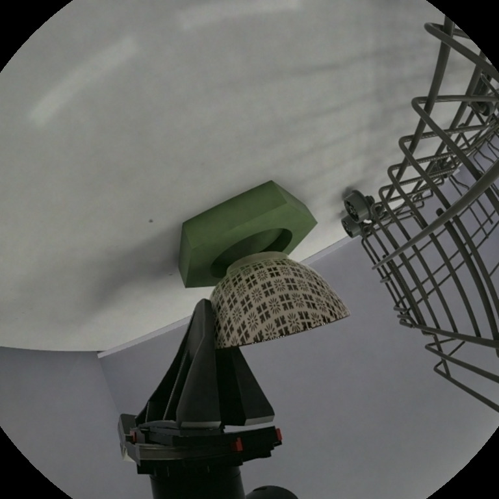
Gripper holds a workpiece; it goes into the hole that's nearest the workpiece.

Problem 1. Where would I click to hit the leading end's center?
(258, 265)

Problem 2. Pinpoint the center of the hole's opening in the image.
(252, 256)

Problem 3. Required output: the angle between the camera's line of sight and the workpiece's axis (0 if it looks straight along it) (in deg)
70.1°

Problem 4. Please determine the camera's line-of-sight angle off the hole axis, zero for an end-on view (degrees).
70.0°

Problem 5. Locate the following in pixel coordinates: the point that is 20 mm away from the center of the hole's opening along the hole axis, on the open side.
(262, 276)

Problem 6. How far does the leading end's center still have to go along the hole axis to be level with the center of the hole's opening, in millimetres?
10 mm

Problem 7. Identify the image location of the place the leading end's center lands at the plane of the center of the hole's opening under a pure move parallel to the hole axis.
(253, 255)

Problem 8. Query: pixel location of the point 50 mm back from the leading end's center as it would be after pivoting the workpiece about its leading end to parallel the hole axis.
(285, 319)

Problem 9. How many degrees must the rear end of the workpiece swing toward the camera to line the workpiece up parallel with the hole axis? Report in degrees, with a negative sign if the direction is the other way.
-3.3

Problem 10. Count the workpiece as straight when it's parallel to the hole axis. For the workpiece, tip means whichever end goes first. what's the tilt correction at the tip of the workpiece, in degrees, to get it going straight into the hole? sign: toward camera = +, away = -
+3.3°

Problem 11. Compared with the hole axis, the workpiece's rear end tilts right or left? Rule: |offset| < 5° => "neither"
left

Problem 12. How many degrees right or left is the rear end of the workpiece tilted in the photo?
12.2° left.
